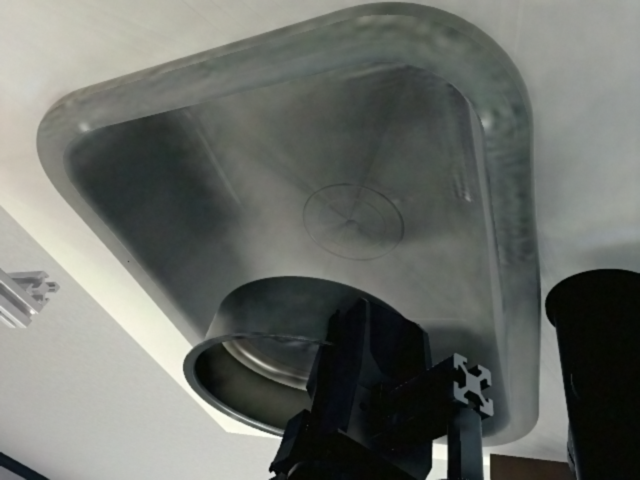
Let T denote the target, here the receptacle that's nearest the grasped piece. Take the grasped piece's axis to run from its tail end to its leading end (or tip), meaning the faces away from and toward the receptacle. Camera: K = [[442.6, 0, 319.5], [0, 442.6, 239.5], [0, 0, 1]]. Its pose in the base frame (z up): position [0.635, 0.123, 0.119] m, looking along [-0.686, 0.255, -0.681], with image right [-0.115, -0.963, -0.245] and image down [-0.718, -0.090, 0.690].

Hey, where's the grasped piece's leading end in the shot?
(317, 336)
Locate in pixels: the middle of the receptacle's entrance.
(319, 321)
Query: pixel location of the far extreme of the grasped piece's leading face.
(304, 377)
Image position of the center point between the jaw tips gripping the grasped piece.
(370, 321)
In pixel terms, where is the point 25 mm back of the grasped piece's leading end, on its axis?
(306, 389)
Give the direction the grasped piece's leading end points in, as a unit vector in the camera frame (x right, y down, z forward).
[0.18, -0.73, 0.66]
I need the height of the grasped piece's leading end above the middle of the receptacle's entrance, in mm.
8.8 mm
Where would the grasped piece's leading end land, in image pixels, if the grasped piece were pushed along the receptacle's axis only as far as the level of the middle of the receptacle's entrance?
(322, 320)
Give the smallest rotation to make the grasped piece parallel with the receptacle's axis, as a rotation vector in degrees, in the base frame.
[-3, 3, 0]
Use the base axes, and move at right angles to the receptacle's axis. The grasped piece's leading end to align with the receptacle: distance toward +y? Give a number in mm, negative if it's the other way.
1.6
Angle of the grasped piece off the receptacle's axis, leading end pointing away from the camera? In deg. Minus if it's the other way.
-2
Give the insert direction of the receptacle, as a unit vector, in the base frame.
[0.00, 0.00, -1.00]
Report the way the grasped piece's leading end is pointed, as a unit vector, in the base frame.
[0.05, 0.06, -1.00]
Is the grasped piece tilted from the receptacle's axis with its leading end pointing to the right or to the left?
left
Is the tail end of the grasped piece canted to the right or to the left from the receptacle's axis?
right
